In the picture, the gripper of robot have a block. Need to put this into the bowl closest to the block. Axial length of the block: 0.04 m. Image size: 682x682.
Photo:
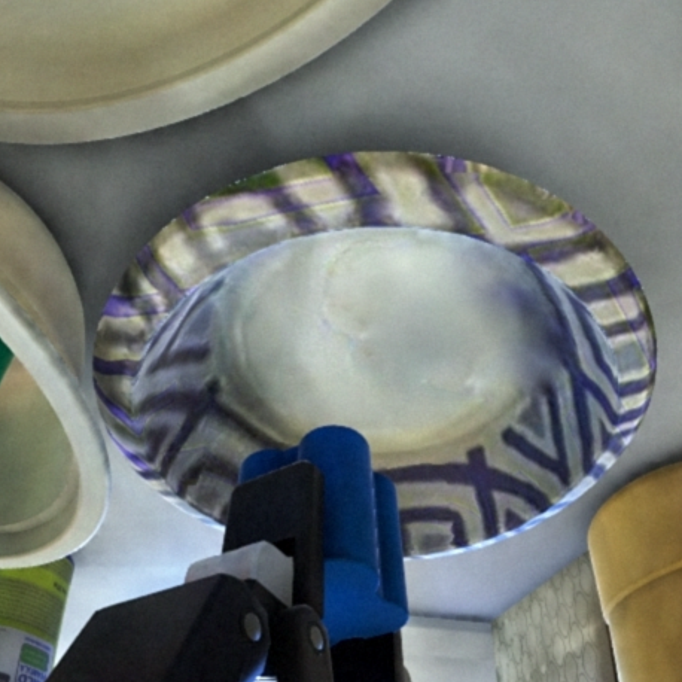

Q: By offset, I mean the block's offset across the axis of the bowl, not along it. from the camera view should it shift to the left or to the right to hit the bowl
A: to the right

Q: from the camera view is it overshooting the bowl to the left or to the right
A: to the left

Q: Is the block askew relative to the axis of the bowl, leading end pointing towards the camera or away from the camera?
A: Away

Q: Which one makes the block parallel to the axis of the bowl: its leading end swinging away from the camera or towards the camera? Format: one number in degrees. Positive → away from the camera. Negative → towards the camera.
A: -8

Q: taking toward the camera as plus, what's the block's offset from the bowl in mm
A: -10.5 mm

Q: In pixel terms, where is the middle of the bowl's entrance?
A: (376, 444)

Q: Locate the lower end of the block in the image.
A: (319, 483)

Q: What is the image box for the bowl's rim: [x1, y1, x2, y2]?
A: [137, 228, 618, 555]

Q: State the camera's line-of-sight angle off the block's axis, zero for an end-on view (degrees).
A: 48
